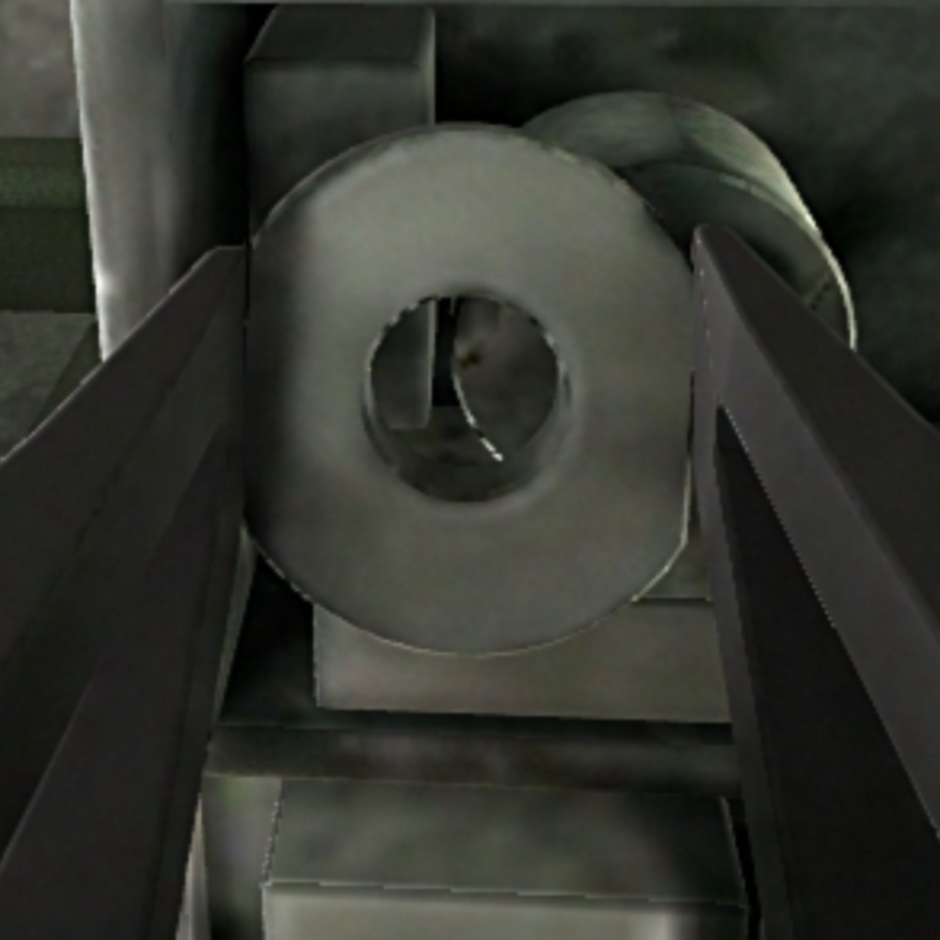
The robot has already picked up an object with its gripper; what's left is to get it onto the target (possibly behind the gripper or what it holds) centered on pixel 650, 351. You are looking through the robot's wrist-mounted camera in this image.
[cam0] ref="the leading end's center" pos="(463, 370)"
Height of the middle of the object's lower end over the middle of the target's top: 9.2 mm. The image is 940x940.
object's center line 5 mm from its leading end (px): (463, 388)
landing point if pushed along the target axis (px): (465, 317)
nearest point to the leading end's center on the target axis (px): (664, 407)
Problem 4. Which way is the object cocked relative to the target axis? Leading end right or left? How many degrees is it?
left, 2 degrees
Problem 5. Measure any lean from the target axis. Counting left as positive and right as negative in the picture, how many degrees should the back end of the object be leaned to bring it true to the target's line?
2°
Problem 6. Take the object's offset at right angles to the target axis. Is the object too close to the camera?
Yes.
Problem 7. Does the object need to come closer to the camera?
No.
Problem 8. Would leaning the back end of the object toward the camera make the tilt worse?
Yes
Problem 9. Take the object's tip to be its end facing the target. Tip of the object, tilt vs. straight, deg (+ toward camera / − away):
-15°
